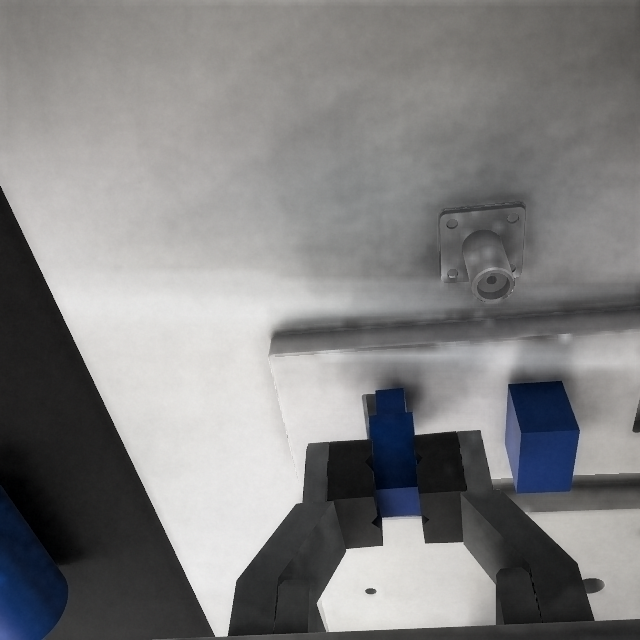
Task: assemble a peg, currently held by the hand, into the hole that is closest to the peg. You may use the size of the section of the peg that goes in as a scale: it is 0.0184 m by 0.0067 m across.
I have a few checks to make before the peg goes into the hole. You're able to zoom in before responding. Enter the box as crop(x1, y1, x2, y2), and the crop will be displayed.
crop(290, 300, 520, 530)
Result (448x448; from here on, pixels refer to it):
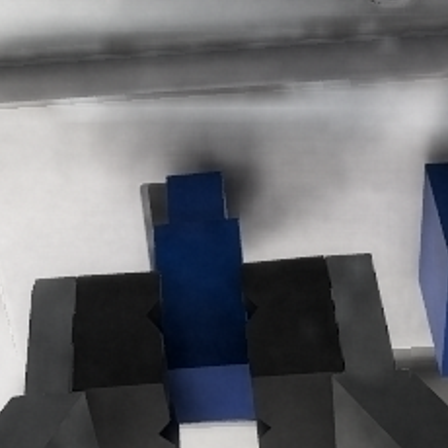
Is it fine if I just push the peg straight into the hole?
No. Shift the peg 3.3 mm left and 4.7 mm to the far side. Then push it straight in.
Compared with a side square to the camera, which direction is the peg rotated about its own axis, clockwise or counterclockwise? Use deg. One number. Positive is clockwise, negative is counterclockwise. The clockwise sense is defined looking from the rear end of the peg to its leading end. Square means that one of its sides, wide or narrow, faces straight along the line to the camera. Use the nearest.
-3
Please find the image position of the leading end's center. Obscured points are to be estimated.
(201, 226)
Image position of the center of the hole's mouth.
(175, 237)
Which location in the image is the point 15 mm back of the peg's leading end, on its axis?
(207, 320)
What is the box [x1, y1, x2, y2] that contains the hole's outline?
[139, 180, 210, 288]
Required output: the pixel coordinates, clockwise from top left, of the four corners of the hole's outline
(139, 184), (199, 180), (210, 285), (153, 288)
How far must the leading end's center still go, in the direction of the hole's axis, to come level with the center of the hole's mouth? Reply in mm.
2.7 mm
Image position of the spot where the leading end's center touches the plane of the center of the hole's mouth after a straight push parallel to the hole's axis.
(200, 210)
